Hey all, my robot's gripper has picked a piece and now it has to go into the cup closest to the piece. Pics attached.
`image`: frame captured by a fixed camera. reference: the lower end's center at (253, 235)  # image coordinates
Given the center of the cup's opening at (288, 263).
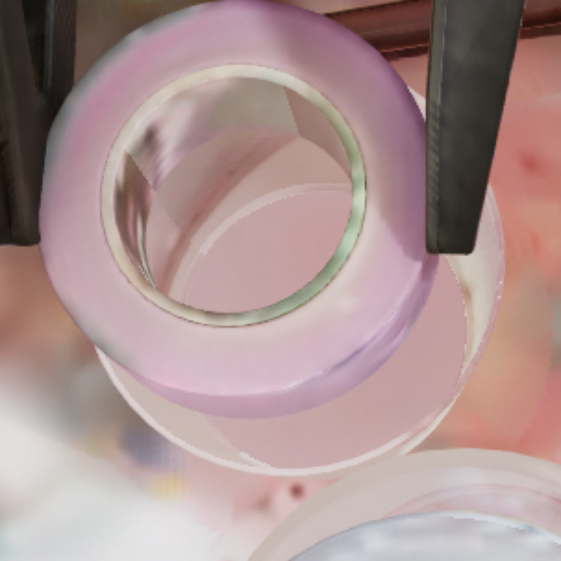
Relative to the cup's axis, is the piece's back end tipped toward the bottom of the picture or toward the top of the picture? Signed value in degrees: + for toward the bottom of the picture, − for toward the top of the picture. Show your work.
Lower end at (253, 235)
10 mm back along its center line: (241, 212)
If it were straight, that would be at (242, 215)
The difference has a component of 3.1 px toward the top of the picture
At about 9.08 px/mm, that's 3.1 / 9.08 = 0.3 mm
Its back end leans asin(0.3 / 10) = 2° that way, so its lower end points toward the bottom of the picture
So: -2

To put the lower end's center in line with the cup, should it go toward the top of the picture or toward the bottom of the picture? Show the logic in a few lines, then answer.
Lower end at (253, 235), cup at (288, 263)
Gap along the axis ≈ 24.0 mm
Pushed straight in, it lands at (276, 276)
Its miss has a component of 13.4 px toward the bottom of the picture
Scale that way ≈ 7.67 px/mm
Offset = 13.4 / 7.67 = 1.7 mm
So: up

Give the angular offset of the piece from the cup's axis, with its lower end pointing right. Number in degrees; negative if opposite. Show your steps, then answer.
Lower end at (253, 235)
10 mm back along its center line: (241, 212)
If it were straight, that would be at (242, 215)
The difference has a component of 1.3 px left
At about 9.16 px/mm, that's 1.3 / 9.16 = 0.1 mm
Its back end leans asin(0.1 / 10) = 1° that way, so its lower end points right
So: 1

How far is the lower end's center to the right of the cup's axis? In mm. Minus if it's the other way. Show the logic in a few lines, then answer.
Lower end at (253, 235), cup at (288, 263)
Gap along the axis ≈ 24.0 mm
Pushed straight in, it lands at (276, 276)
Its miss has a component of 12.0 px left
Scale that way ≈ 7.74 px/mm
Offset = 12.0 / 7.74 = 1.6 mm
So: -1.6

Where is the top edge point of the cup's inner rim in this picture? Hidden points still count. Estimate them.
(287, 59)

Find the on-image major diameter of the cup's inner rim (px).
416

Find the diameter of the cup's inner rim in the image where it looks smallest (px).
401

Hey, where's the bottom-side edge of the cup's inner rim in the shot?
(288, 470)

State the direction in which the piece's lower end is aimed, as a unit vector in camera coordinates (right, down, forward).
[0.15, 0.12, 0.98]

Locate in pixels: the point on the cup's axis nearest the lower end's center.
(267, 220)
